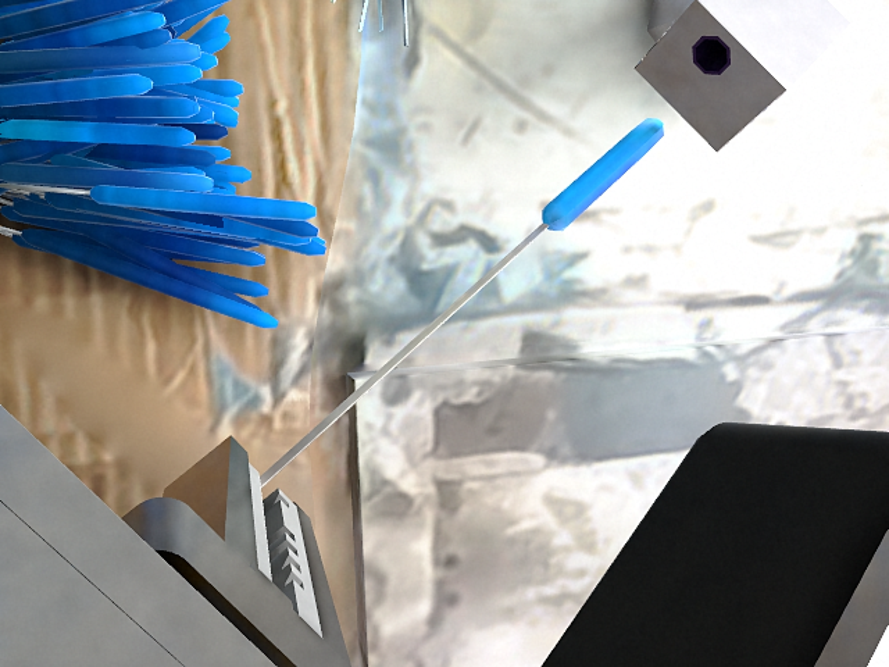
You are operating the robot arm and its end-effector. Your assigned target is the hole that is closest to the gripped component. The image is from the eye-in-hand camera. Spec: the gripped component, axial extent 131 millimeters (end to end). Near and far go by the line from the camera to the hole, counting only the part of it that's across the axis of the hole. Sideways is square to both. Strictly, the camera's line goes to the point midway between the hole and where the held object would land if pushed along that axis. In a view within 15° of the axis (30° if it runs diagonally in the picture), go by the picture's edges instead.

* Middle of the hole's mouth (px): (711, 55)
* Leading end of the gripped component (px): (657, 125)
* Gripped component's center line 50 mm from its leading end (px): (531, 238)
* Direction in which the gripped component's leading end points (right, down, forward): [0.61, -0.56, 0.56]
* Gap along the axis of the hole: 3.12 cm
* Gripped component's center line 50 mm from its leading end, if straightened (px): (532, 241)
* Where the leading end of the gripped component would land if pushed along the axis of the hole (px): (719, 67)

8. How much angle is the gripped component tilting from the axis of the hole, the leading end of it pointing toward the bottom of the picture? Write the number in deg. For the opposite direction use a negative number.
1
